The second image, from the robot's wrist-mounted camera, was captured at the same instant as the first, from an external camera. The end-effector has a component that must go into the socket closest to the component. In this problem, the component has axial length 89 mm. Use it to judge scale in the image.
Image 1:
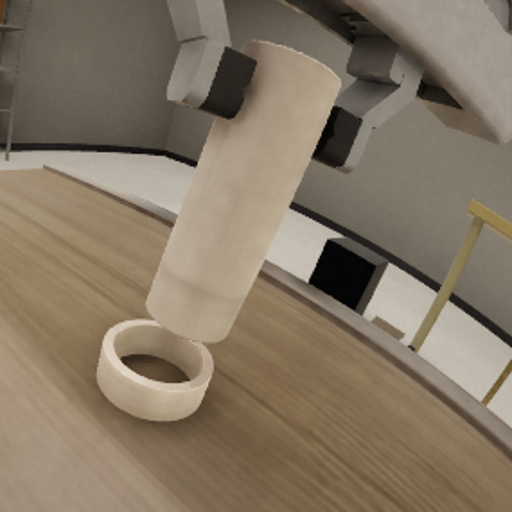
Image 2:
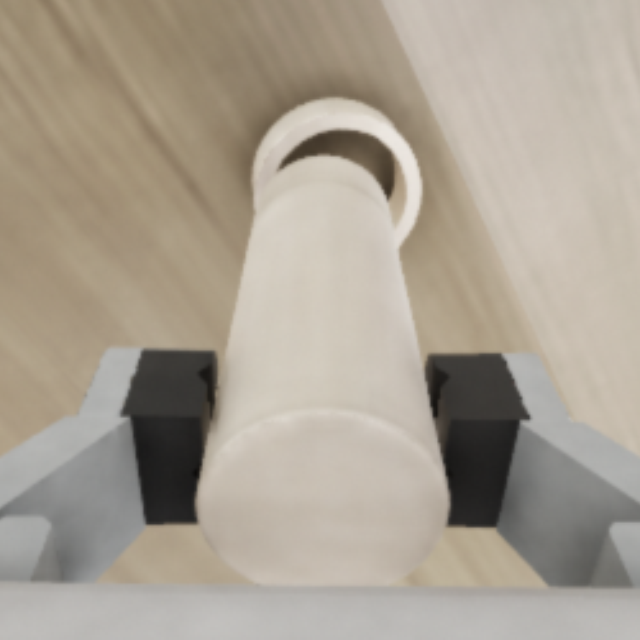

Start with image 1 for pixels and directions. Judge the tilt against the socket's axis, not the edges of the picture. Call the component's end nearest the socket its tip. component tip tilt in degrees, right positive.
-5
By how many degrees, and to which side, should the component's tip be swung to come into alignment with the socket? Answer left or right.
5 degrees, right
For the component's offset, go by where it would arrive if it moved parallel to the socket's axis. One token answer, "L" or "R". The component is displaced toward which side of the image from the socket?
R
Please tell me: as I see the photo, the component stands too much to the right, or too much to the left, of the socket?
Too much to the right
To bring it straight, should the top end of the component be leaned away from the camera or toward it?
Lean it 3 degrees toward the camera.
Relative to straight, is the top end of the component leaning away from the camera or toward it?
It leans 3 degrees away from the camera.
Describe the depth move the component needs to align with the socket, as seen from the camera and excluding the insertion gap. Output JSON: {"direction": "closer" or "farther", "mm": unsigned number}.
{"direction": "closer", "mm": 2.1}
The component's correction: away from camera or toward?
Toward the camera.
